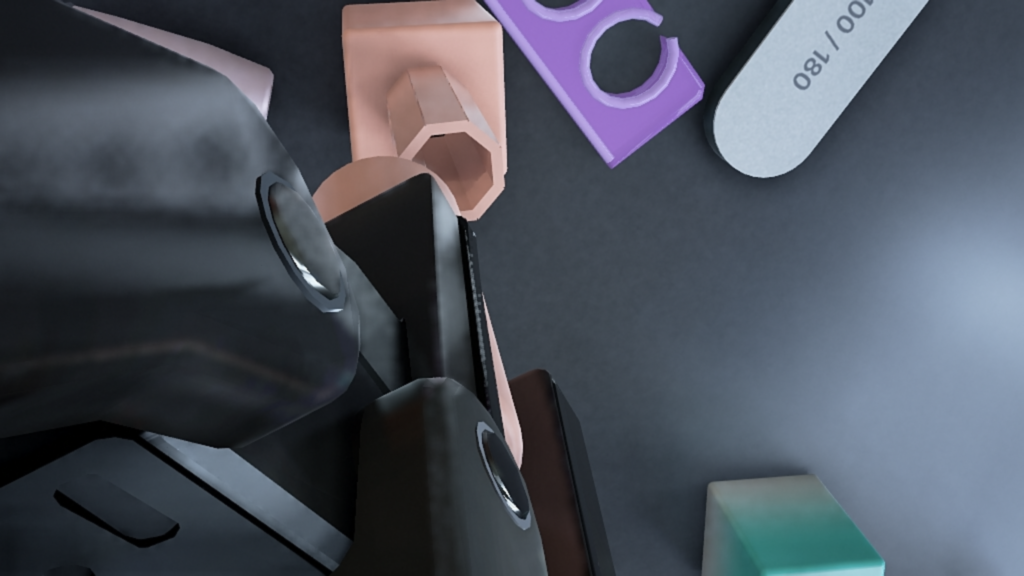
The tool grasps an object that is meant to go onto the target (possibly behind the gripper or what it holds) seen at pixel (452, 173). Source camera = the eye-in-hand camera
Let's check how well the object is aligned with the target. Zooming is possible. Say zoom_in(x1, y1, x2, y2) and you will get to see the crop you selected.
zoom_in(210, 10, 570, 370)
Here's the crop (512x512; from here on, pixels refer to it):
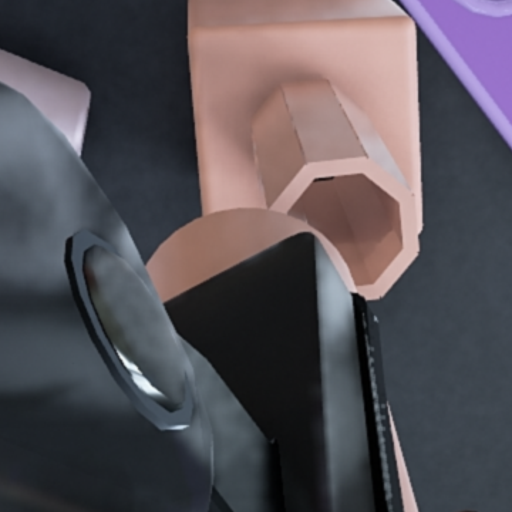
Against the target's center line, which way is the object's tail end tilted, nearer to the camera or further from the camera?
Further
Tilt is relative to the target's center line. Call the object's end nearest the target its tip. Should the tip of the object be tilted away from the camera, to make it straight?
Yes
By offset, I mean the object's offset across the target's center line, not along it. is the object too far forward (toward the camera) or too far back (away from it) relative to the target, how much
too far back, 1.7 mm
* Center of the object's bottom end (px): (247, 313)
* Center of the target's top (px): (344, 232)
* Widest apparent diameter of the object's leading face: 223 px
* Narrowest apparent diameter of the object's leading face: 203 px
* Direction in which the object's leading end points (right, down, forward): [-0.16, -0.43, 0.89]
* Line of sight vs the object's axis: 23.1°
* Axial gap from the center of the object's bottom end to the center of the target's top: 0.0113 m
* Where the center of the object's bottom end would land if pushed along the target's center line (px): (242, 275)
